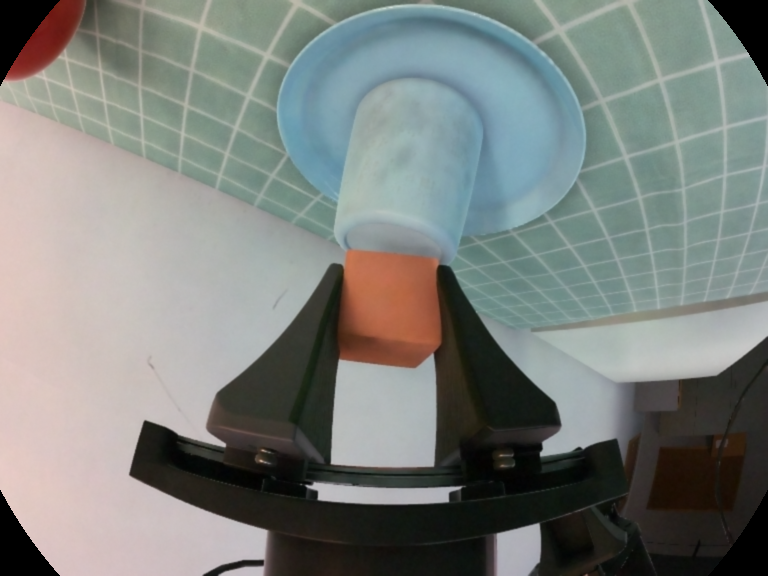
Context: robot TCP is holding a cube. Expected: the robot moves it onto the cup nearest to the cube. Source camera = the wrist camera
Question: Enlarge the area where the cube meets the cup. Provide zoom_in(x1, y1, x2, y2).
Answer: zoom_in(190, 100, 480, 390)
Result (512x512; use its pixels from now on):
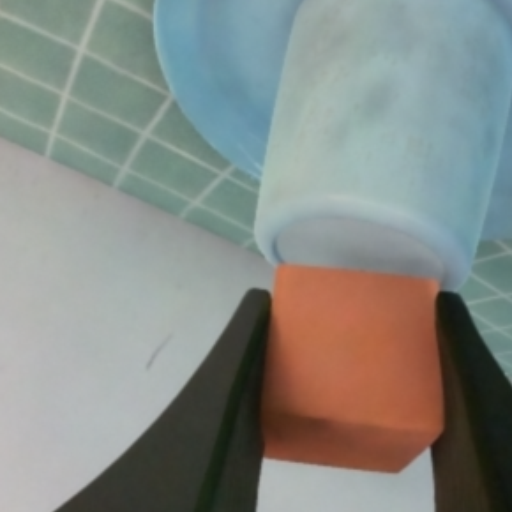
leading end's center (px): [348, 312]
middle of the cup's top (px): [359, 262]
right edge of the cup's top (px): [464, 285]
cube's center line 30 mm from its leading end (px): [342, 433]
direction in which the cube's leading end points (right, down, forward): [0.04, -0.88, 0.47]
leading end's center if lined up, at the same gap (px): [347, 317]
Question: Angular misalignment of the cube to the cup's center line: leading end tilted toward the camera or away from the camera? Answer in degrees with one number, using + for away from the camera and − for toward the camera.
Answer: 10
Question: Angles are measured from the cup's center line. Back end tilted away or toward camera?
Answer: toward
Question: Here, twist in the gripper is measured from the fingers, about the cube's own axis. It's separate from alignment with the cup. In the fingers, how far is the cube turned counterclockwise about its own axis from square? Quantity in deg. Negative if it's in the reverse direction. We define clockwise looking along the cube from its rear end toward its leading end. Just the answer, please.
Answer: -6
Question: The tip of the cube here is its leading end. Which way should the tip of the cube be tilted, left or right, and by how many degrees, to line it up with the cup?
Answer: Right, 8 degrees
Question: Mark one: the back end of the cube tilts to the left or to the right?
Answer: right
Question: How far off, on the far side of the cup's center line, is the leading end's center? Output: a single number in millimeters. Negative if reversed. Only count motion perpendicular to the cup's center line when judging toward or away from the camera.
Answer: -3.9
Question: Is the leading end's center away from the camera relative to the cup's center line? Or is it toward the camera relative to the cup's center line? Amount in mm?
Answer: toward, 3.9 mm
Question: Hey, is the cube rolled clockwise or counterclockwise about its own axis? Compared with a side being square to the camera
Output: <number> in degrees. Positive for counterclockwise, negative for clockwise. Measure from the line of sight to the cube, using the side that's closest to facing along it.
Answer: -7
